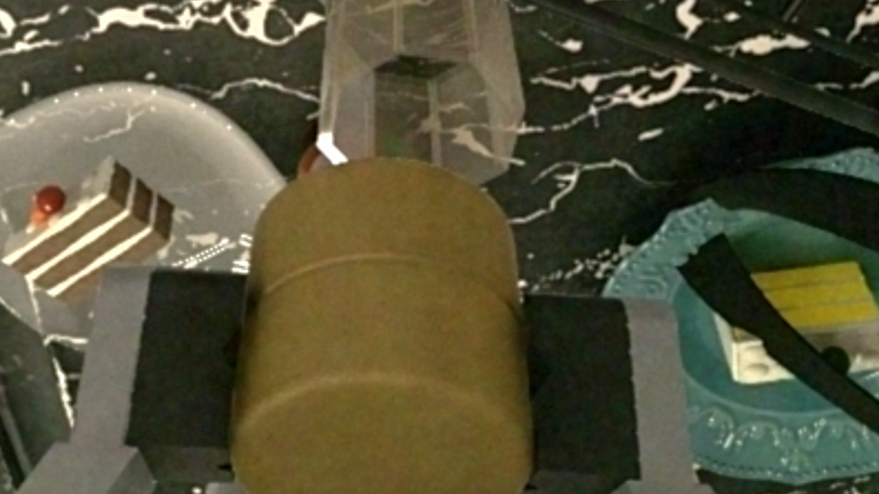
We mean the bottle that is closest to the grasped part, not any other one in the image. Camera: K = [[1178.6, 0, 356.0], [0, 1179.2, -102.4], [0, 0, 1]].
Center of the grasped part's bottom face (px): (382, 246)
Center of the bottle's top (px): (420, 127)
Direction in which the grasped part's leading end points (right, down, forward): [0.02, -0.56, 0.83]
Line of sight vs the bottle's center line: 39.6°
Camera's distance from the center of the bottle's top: 13.8 cm
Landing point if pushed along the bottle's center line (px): (382, 194)
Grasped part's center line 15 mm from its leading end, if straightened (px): (383, 355)
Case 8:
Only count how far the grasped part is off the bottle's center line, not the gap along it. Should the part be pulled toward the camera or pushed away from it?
pulled
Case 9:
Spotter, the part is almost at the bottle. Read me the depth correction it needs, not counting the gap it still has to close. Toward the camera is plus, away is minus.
+10.0 mm
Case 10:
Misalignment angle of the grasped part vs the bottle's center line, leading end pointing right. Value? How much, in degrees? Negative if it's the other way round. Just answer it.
0.6
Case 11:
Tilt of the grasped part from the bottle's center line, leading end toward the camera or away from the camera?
Toward
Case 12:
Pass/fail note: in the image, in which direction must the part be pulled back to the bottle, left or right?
Right
